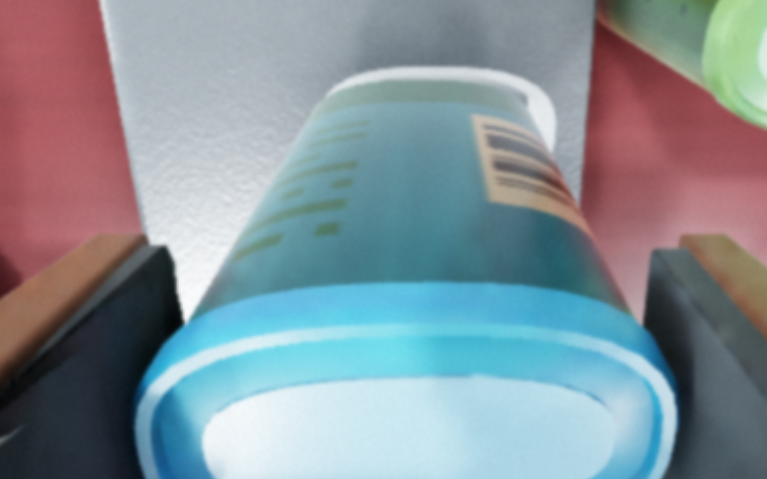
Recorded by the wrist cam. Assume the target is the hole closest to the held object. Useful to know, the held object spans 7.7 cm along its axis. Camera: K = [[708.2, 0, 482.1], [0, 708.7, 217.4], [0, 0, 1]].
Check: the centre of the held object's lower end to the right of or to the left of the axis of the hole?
Left
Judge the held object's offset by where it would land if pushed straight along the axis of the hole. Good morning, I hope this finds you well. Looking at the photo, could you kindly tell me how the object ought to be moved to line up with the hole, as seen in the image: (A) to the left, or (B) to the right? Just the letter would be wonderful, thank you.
B
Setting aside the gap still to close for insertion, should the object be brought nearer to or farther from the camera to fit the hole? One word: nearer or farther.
farther
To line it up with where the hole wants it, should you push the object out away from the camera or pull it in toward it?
Push out
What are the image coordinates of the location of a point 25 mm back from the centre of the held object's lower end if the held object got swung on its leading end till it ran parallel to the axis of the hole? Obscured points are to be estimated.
[420, 192]
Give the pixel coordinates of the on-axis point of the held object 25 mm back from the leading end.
[421, 192]
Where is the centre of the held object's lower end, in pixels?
[422, 140]
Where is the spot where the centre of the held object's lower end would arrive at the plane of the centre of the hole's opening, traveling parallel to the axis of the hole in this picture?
[424, 114]
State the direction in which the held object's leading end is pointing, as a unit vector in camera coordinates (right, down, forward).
[-0.07, -0.39, 0.92]
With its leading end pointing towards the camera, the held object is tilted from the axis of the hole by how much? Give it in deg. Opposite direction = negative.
0
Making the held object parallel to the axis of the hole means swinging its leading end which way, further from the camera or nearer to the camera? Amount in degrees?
0°
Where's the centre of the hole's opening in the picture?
[438, 132]
